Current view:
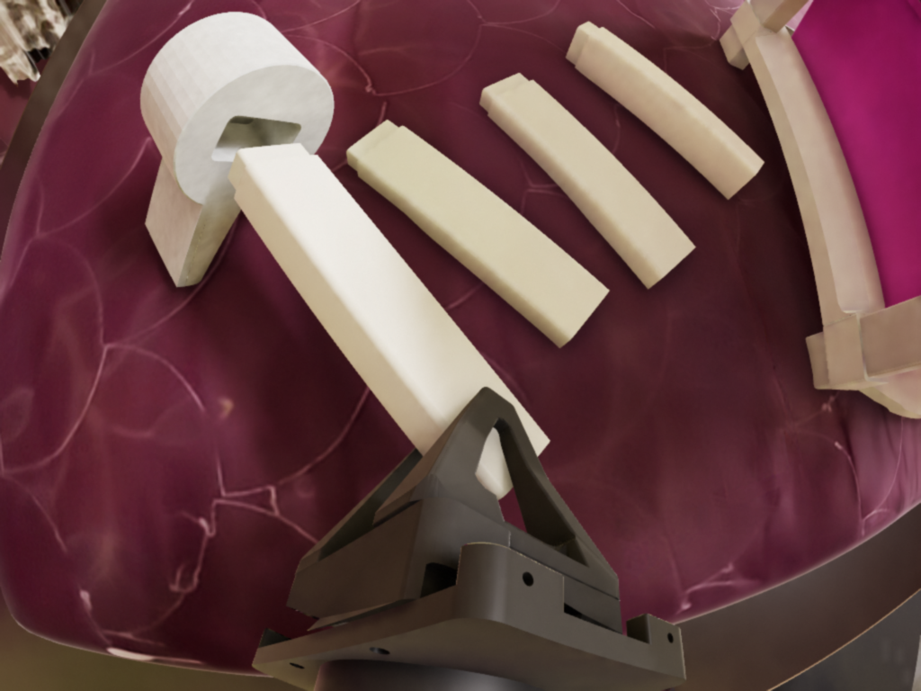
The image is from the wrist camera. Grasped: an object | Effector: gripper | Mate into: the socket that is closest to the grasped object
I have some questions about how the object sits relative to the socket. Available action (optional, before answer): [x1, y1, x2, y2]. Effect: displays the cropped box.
[120, 90, 500, 470]
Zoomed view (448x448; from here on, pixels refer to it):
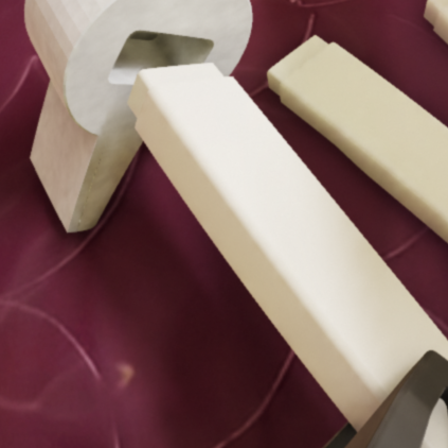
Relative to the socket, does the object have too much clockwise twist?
No.
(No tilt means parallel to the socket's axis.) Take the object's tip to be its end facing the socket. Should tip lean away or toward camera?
away
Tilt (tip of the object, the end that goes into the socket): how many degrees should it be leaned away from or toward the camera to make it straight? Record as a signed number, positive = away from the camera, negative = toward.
2°
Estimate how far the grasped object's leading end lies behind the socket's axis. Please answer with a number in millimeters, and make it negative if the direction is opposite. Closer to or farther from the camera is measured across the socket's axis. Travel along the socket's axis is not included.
1.8
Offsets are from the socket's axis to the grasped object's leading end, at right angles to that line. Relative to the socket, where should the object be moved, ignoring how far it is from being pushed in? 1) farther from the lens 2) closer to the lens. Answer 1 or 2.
2
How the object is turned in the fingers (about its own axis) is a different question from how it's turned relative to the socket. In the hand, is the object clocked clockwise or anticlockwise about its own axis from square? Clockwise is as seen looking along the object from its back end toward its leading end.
Anticlockwise
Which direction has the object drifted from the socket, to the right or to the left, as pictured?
It has drifted to the left.
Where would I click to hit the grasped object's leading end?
[171, 83]
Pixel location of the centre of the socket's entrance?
[162, 60]
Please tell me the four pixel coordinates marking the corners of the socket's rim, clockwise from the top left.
[131, 29], [217, 40], [189, 87], [105, 83]
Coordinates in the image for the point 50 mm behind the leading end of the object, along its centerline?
[243, 179]
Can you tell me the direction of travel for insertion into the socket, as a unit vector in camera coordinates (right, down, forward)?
[-0.62, -0.77, 0.13]
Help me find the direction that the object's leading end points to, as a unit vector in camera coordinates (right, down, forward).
[-0.63, -0.77, 0.10]
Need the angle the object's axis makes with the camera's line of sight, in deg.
53°
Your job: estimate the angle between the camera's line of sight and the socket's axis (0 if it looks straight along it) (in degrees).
48°
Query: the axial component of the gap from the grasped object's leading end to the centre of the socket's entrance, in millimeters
10.2 mm
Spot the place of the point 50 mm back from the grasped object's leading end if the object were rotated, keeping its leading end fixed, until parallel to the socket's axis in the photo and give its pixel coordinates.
[241, 178]
